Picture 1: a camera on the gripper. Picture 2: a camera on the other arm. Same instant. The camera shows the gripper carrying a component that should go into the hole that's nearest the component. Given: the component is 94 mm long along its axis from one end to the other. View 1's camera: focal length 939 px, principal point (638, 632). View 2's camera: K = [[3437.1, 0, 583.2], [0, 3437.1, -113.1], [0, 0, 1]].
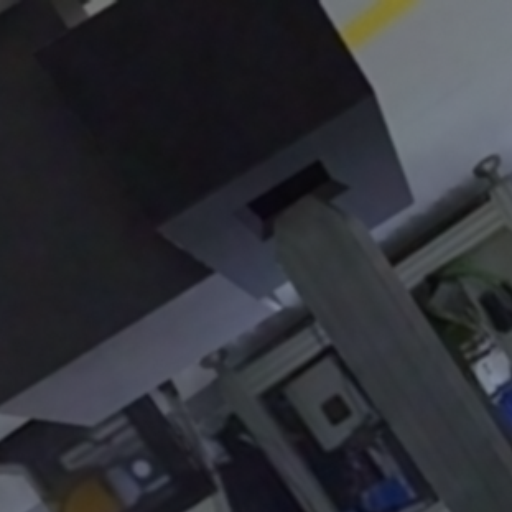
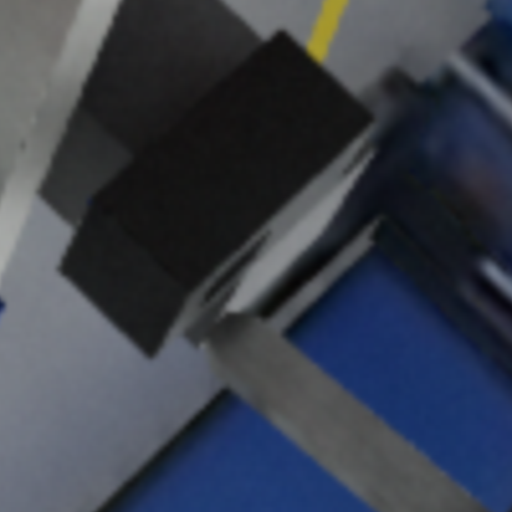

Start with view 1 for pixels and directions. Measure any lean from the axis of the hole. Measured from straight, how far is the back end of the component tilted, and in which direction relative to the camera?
4°, away from the camera

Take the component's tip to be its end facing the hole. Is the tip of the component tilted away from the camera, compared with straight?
No

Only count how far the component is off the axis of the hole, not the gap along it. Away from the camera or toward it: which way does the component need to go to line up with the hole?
away

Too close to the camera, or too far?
Too close.

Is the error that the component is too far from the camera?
No
